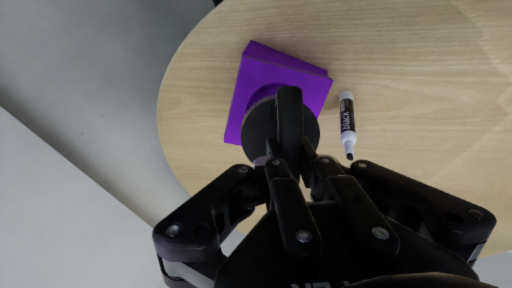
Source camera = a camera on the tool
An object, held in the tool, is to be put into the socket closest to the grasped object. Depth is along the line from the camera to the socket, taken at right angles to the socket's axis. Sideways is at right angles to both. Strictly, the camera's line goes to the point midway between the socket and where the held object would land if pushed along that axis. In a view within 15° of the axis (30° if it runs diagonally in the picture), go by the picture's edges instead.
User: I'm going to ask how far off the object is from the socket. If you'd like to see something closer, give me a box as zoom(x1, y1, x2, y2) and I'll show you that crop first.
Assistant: zoom(140, 10, 350, 220)
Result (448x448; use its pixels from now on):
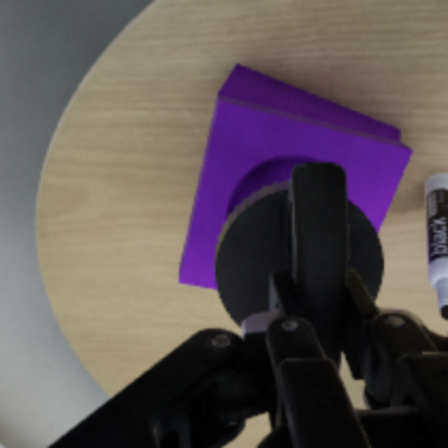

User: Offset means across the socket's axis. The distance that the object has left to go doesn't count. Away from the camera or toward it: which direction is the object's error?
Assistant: Toward the camera.

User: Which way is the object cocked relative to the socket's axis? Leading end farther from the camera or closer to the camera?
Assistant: farther

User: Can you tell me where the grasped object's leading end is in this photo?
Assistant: (293, 258)

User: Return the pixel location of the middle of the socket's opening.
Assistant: (288, 216)

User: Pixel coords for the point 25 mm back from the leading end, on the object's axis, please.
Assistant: (302, 276)

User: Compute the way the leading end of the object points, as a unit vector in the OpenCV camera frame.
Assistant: [-0.05, -0.33, 0.94]

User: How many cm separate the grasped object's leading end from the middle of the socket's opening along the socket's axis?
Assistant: Can't tell exactly from this far: about 6.40 to 9.40 cm. A closer look would help.

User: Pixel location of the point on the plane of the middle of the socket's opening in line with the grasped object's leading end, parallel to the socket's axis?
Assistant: (269, 199)
